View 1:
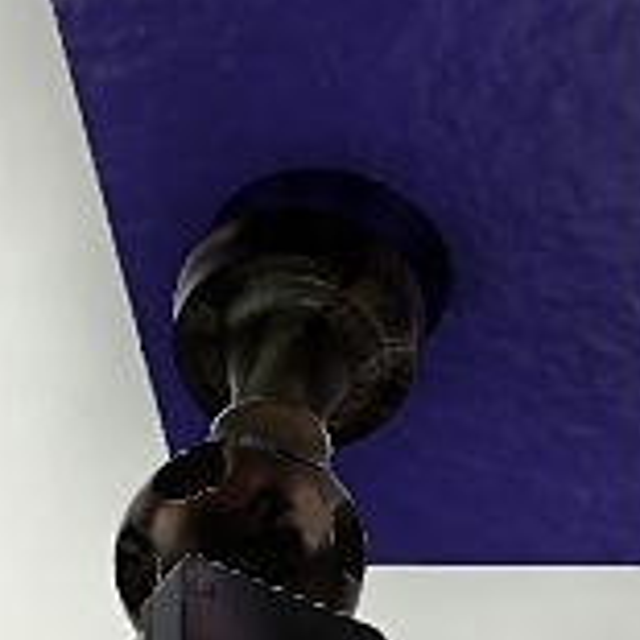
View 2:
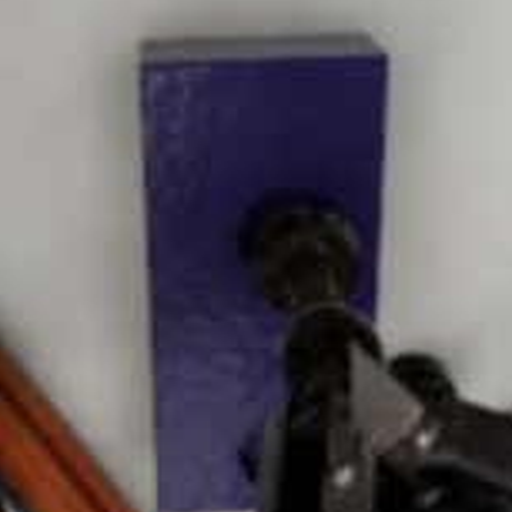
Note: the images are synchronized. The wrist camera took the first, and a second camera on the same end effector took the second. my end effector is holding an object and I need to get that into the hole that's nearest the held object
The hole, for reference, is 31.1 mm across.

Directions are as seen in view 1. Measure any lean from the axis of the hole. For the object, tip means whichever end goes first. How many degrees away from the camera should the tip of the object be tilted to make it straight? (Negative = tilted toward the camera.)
-5°

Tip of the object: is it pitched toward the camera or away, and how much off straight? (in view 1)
Away, 5°

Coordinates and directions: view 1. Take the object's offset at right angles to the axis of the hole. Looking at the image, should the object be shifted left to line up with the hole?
No

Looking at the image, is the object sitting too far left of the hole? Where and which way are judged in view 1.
Yes

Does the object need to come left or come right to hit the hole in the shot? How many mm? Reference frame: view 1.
Right, 1.9 mm
